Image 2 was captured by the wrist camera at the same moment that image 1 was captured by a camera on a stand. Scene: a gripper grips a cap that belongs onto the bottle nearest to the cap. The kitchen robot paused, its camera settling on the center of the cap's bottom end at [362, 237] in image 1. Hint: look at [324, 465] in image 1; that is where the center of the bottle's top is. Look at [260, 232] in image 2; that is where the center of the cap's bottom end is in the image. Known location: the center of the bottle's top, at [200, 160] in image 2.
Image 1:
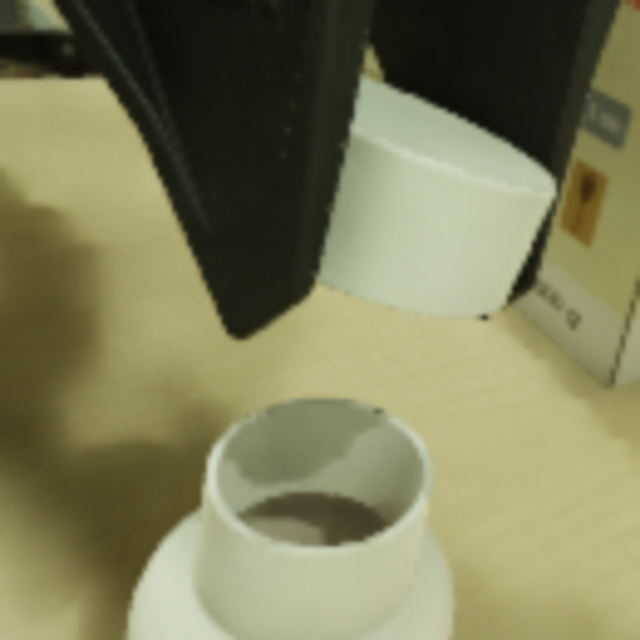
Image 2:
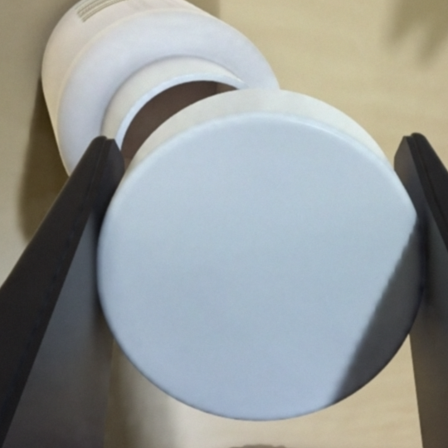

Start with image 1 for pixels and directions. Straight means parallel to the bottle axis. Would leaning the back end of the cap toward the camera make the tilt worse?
No
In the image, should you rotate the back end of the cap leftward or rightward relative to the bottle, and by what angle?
Leftward, 13°
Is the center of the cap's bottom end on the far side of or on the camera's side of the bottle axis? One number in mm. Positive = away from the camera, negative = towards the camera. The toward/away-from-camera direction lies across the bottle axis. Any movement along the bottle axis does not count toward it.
-0.3
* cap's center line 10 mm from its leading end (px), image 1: [391, 174]
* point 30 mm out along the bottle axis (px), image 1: [355, 296]
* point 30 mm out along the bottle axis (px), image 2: [241, 211]
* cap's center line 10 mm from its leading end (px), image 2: [261, 255]
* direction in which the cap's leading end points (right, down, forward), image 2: [-0.04, -0.29, 0.96]
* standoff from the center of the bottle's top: 39.7 mm
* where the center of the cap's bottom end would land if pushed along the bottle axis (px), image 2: [203, 160]
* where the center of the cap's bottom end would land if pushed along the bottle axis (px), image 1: [321, 466]
